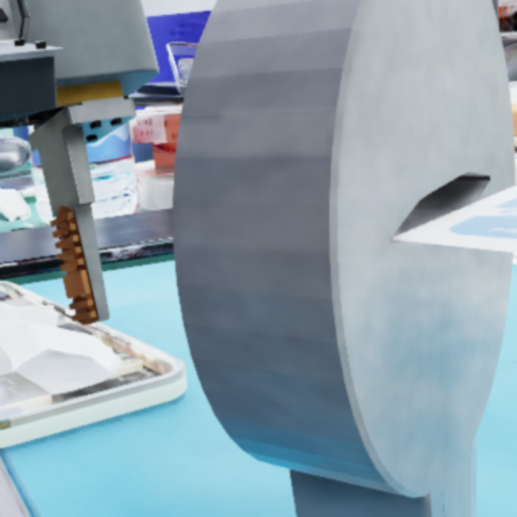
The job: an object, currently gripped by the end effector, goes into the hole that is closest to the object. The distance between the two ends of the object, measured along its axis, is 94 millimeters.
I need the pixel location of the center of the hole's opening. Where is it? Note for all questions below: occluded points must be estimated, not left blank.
(446, 206)
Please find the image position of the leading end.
(470, 205)
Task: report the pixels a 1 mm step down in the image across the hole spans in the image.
6.6
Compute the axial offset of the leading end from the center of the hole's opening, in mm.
6.0 mm
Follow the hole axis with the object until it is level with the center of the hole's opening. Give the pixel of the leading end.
(424, 204)
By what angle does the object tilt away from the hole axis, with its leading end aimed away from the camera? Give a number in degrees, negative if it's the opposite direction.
8
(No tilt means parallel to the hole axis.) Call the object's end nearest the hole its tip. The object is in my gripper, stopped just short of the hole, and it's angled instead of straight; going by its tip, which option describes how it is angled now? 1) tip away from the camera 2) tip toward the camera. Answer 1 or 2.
1
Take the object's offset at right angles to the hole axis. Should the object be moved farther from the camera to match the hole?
Yes
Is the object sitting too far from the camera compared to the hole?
No
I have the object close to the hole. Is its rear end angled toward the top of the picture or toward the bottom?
Bottom
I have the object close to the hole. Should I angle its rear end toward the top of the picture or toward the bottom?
Top
